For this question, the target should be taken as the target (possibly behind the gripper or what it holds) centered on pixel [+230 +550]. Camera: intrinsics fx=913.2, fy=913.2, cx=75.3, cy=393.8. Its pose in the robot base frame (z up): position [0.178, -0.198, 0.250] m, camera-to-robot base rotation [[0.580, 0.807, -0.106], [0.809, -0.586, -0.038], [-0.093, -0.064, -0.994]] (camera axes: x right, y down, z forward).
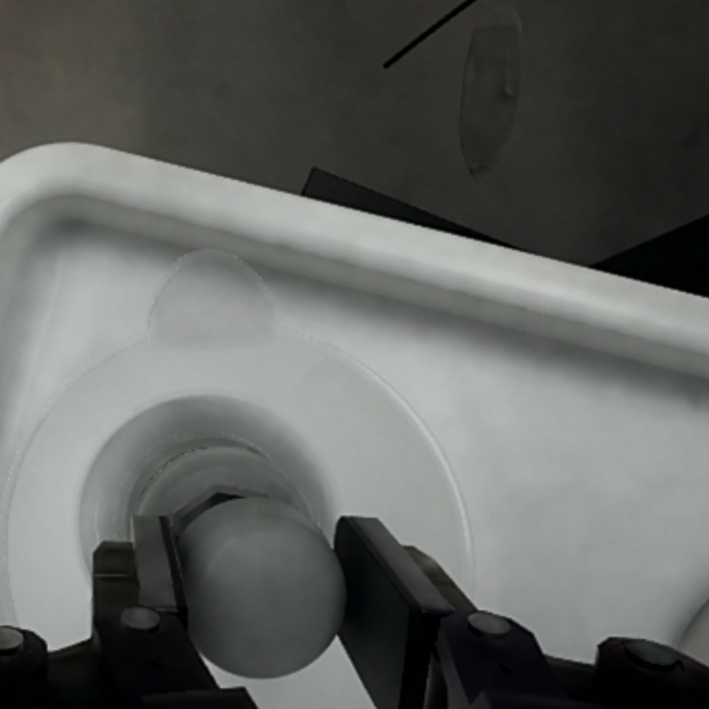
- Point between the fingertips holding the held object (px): (247, 567)
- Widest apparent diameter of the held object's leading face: 173 px
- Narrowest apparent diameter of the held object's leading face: 168 px
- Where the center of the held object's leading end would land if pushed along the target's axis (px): (249, 578)
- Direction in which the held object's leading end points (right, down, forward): [0.00, -0.07, 1.00]

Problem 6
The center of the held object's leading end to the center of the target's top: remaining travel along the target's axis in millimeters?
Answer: Can't tell exactly when looking along the axis: about 0 to 16 mm. A side view would settle it.

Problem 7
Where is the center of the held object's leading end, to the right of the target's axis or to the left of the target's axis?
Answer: Right

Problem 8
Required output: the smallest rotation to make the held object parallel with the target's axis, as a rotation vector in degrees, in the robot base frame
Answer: [0, -10, 0]

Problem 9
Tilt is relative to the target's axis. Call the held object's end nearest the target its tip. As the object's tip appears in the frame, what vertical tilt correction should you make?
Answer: Tip tilted down

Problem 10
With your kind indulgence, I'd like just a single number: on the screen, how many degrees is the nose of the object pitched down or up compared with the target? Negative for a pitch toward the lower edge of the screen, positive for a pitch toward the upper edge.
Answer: +8°

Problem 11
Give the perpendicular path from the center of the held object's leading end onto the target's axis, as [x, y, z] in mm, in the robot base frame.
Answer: [-6.1, 0.3, 0.0]

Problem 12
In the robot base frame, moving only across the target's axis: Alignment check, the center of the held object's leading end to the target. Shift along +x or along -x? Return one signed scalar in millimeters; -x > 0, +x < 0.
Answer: +6.1

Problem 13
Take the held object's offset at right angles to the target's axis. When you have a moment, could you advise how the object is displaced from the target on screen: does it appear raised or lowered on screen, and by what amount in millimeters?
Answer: Lowered, 5.1 mm

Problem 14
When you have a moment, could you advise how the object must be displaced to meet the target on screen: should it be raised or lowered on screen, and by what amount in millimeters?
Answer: Raised, 5.1 mm

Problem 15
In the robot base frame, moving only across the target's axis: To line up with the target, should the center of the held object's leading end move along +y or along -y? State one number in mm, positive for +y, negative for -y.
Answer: +0.3
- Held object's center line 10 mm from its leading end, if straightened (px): (257, 591)
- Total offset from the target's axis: 6.1 mm
